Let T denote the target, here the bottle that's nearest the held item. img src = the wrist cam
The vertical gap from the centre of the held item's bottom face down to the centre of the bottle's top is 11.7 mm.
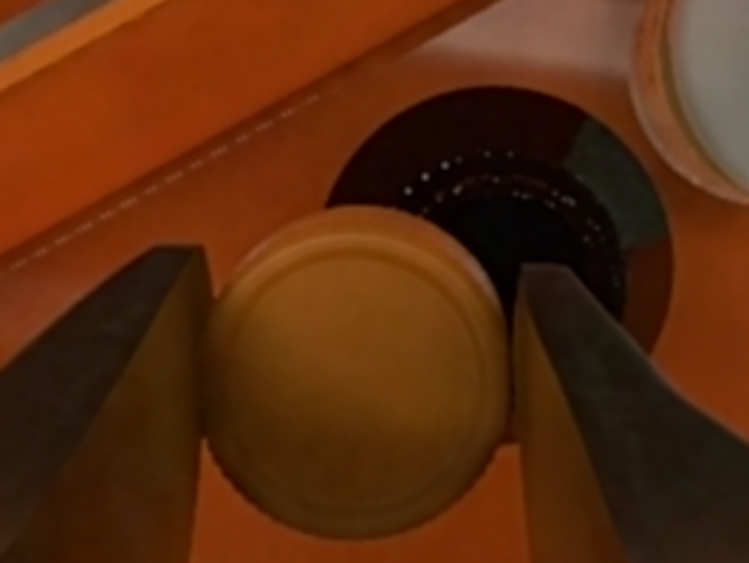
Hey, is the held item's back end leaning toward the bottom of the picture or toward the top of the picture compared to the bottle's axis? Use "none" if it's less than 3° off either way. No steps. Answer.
none

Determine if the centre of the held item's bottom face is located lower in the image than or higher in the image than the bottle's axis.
Lower
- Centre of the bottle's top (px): (502, 292)
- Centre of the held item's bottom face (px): (359, 356)
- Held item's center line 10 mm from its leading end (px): (355, 372)
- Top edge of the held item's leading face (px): (359, 206)
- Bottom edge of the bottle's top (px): (502, 409)
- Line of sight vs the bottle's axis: 6°
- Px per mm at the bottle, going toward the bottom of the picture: 9.6
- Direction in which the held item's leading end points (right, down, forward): [0.01, 0.01, 1.00]
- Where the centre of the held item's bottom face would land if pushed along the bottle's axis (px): (366, 340)
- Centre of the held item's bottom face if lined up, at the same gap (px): (505, 304)
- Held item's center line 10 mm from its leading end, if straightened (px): (353, 370)
